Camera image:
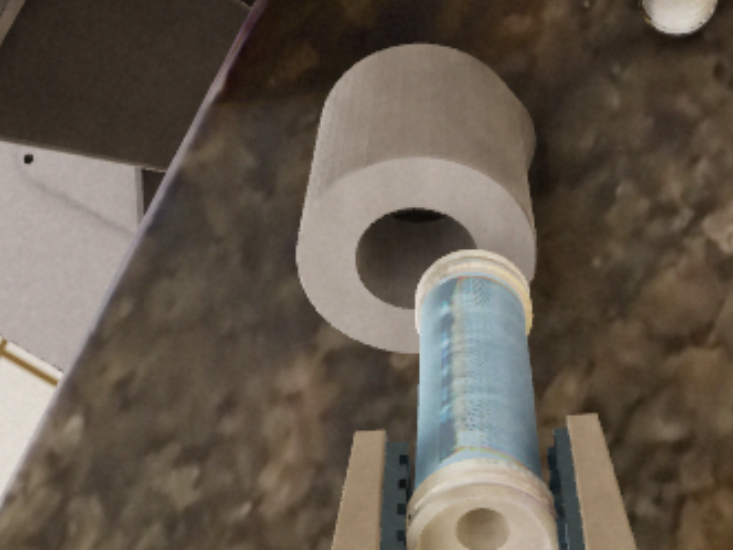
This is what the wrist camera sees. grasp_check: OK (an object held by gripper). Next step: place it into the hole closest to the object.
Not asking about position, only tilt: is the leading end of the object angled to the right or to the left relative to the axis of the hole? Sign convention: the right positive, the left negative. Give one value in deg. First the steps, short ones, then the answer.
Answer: Leading end at (473,298)
50 mm back along its center line: (480,493)
If it were straight, that would be at (484,526)
The difference has a component of 3.5 px to the left
At about 7.29 px/mm, that's 3.5 / 7.29 = 0.5 mm
Its rear end leans asin(0.5 / 50) = 1° that way, so its leading end points to the right
So: +1
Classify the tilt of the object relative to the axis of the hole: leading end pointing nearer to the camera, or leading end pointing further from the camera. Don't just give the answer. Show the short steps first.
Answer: If it were straight, the object would be seen about 38° from end-on
It's seen about 31° from end-on
Its rear end leans 38 - 31 = 7° nearer to the camera, so its leading end points further from the camera
So: Further
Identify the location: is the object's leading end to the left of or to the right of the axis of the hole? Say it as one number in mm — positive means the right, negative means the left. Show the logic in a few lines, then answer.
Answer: Leading end at (473,298), hole at (417,259)
Gap along the axis ≈ 12.2 mm
Pushed straight in, it lands at (471,257)
Its miss has a component of 53.7 px to the right
Scale that way ≈ 5.32 px/mm
Offset = 53.7 / 5.32 = 10.1 mm
So: +10.1
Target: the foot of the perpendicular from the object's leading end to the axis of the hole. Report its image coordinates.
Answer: (416,300)
